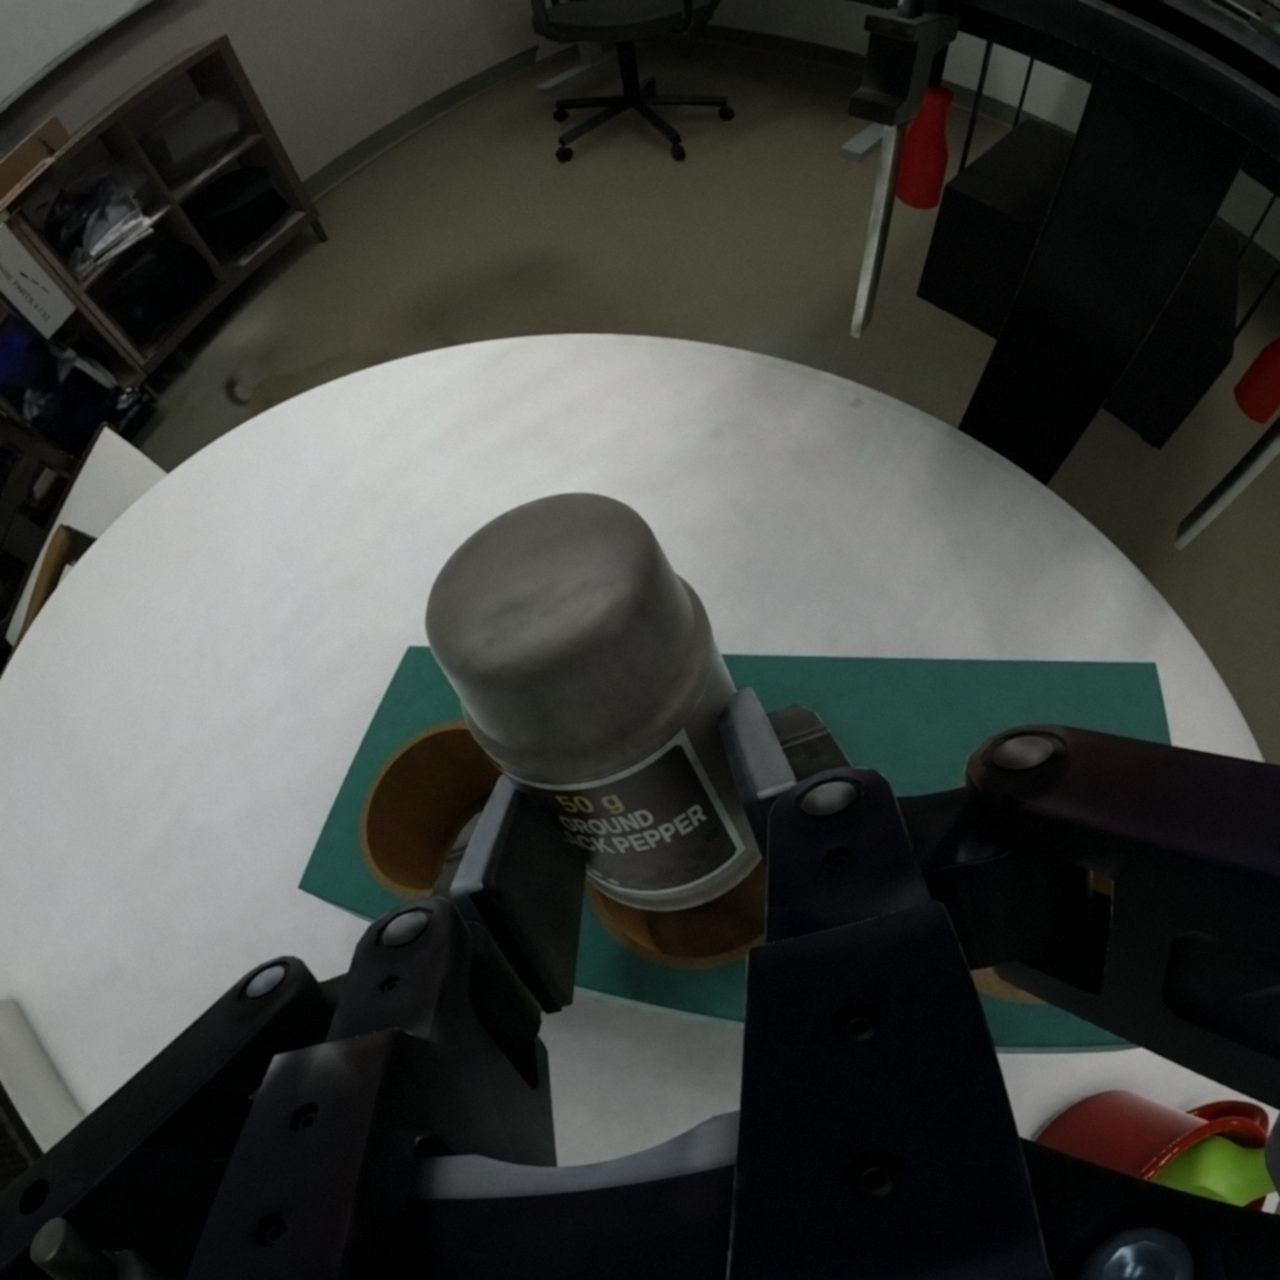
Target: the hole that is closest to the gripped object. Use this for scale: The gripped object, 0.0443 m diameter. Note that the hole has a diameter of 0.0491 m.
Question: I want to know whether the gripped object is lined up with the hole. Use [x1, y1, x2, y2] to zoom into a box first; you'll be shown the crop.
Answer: [440, 350, 1130, 1040]
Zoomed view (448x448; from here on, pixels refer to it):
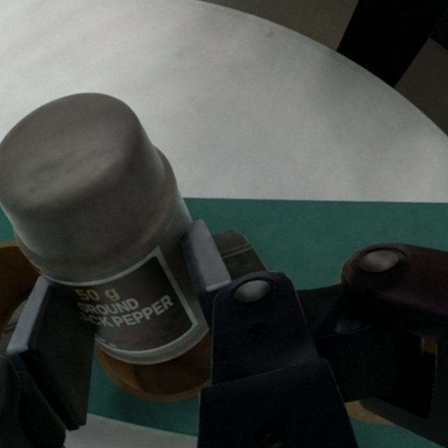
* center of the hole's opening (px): (167, 324)
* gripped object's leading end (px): (150, 297)
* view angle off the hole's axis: 24 degrees
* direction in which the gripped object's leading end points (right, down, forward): [0.29, 0.63, 0.72]
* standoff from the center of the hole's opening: 16 mm
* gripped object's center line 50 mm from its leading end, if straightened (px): (89, 207)
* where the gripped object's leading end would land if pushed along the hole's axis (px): (163, 315)
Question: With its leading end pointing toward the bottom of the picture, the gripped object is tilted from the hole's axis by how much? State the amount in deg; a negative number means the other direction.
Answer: 2
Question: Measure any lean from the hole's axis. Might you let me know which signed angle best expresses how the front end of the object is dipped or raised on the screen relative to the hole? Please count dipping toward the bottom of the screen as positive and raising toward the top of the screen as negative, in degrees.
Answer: +2°
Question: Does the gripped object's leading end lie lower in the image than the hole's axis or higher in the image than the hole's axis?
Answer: higher
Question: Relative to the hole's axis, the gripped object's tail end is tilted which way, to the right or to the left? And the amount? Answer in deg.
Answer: right, 1 degree
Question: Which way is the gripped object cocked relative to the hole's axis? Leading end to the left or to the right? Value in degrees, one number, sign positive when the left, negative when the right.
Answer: 1
